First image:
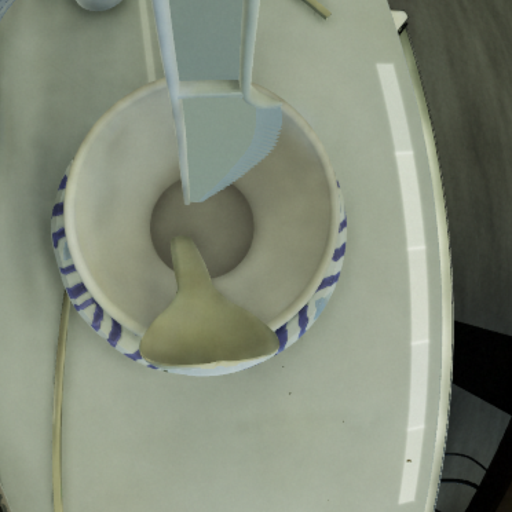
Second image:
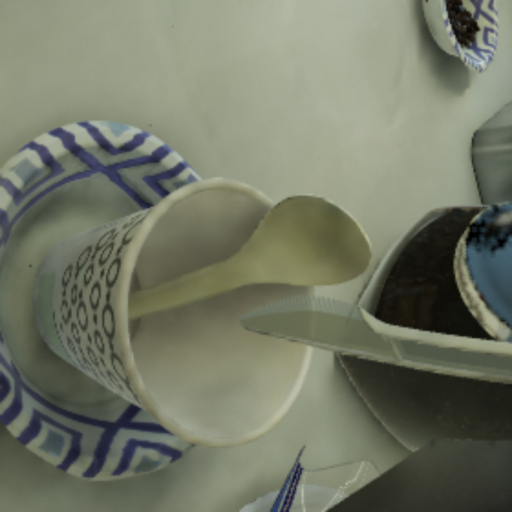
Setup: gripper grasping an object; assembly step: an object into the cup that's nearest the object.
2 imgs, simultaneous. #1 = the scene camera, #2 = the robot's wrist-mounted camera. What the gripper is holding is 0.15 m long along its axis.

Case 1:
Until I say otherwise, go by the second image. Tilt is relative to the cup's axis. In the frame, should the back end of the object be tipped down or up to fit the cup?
up
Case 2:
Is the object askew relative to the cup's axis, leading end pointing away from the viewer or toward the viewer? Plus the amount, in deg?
Away, 6 degrees
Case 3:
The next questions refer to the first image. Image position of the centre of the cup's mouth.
[201, 206]
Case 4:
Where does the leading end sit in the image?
[195, 201]
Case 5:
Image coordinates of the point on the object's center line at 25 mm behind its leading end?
[193, 176]
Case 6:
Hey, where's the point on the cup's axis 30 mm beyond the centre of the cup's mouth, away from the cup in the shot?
[201, 192]
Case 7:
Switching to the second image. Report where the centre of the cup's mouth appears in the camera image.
[232, 315]
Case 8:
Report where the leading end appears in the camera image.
[239, 321]
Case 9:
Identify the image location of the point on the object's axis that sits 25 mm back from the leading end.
[286, 333]
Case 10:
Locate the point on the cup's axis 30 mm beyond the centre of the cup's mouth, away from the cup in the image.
[295, 319]
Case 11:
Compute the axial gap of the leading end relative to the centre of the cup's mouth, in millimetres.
3.2 mm
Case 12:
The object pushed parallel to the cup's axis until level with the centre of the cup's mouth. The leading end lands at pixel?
[233, 321]
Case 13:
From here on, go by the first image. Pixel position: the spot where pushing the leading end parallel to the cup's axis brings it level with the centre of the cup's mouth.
[195, 203]
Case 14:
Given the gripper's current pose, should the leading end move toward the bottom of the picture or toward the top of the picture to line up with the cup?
Down
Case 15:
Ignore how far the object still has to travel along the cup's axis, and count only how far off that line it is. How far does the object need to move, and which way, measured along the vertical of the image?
0.9 mm toward the bottom
